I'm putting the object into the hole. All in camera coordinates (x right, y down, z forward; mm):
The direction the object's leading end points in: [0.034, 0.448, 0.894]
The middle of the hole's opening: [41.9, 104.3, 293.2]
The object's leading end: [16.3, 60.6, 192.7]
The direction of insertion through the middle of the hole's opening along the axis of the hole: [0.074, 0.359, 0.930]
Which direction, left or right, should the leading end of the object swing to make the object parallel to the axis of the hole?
right
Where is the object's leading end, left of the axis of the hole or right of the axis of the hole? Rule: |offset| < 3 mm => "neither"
left
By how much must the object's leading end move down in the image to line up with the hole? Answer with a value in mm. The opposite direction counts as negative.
+4.5
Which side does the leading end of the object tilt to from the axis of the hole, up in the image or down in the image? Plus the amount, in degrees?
5.5° down
